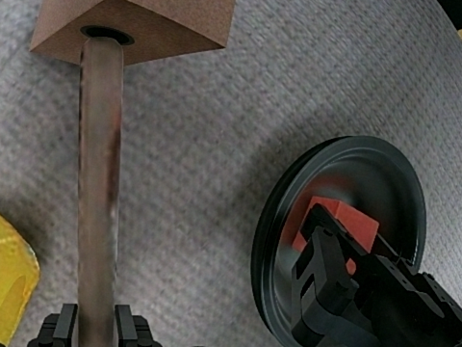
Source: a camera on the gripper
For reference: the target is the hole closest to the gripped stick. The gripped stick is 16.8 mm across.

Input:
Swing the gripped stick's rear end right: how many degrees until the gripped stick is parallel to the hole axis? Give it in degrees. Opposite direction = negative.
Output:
-11.8

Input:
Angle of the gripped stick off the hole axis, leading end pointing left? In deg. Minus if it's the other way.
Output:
+11.8

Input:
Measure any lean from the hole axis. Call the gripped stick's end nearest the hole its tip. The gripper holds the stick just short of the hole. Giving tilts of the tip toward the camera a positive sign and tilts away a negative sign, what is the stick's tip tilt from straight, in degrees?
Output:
-1.9°

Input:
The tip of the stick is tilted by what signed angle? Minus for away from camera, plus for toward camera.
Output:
-1.9°
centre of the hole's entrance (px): (107, 35)
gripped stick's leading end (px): (102, 41)
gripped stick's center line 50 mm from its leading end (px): (99, 164)
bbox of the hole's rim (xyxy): [85, 27, 129, 43]
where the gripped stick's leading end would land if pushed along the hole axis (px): (103, 35)
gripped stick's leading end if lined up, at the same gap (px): (105, 41)
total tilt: 11.9 degrees
